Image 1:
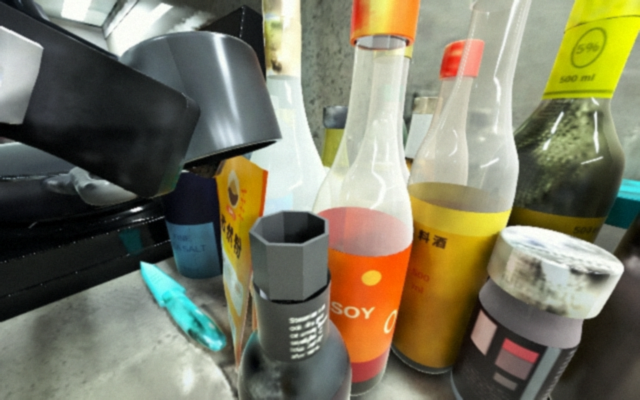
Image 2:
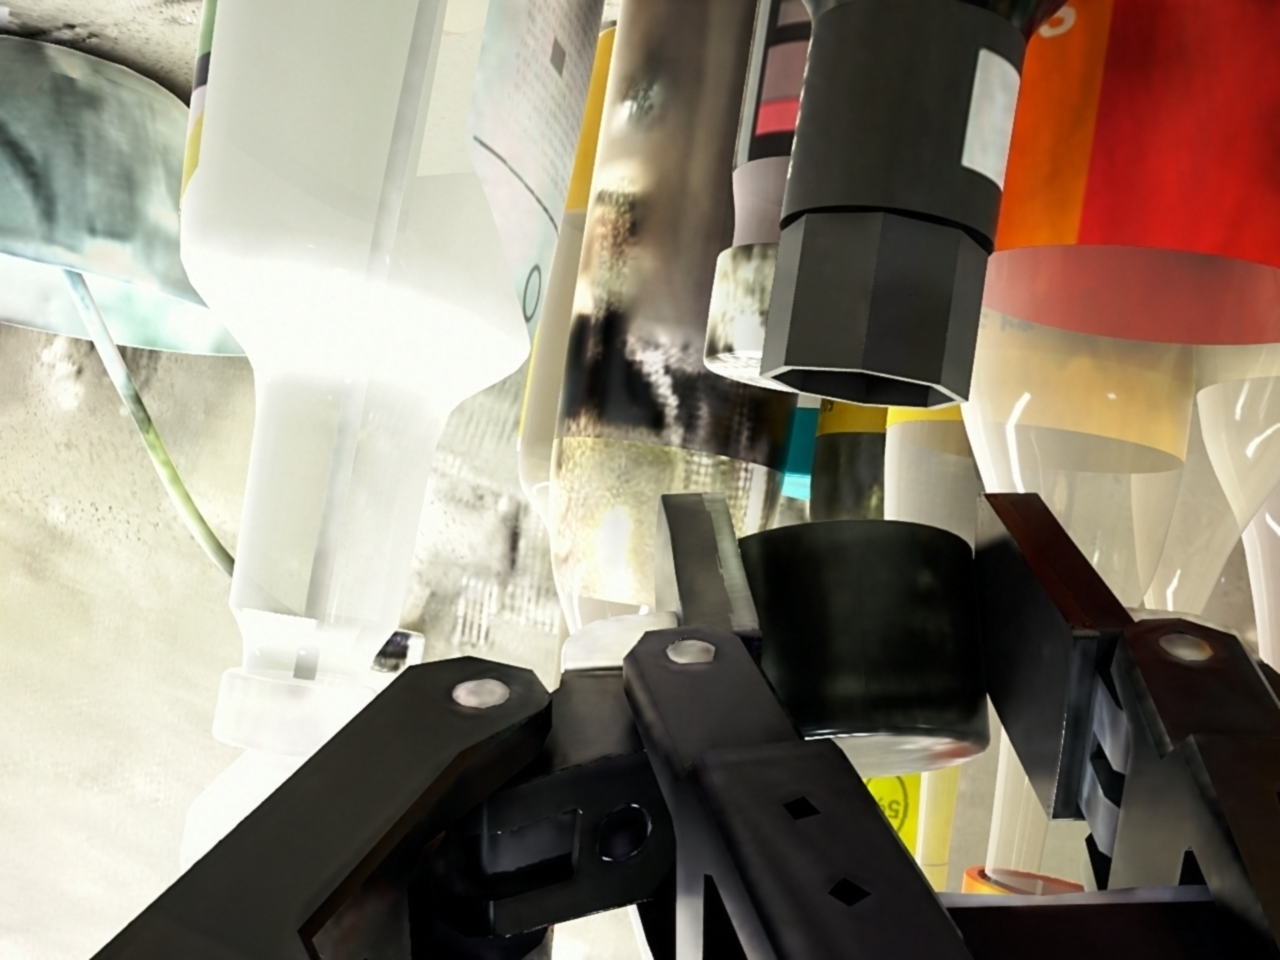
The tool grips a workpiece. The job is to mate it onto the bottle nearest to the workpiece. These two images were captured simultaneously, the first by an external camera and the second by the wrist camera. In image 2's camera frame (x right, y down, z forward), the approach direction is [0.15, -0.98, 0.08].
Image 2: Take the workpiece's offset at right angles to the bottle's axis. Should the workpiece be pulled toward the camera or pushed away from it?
pushed

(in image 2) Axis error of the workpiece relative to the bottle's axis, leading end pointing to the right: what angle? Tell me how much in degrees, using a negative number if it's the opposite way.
-12

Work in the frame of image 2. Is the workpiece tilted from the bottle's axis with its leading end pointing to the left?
Yes

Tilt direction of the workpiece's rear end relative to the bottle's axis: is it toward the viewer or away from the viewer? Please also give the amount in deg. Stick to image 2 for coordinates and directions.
Toward, 14°

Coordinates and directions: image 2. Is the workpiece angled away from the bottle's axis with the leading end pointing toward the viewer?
No
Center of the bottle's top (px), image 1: [291, 225]
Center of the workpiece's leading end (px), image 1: [226, 156]
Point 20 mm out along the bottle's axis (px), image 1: [289, 169]
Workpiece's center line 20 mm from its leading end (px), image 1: [199, 83]
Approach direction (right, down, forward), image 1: [-0.02, 0.94, 0.35]
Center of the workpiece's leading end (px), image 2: [835, 561]
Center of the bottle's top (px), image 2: [861, 388]
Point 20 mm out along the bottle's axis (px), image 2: [841, 532]
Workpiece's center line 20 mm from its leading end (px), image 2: [849, 722]
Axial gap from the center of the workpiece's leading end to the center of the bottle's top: 24.9 mm
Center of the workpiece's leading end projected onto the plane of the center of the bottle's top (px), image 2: [863, 364]
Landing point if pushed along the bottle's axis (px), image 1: [236, 232]

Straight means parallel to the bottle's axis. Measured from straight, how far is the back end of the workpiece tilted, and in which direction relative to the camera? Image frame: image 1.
12°, away from the camera
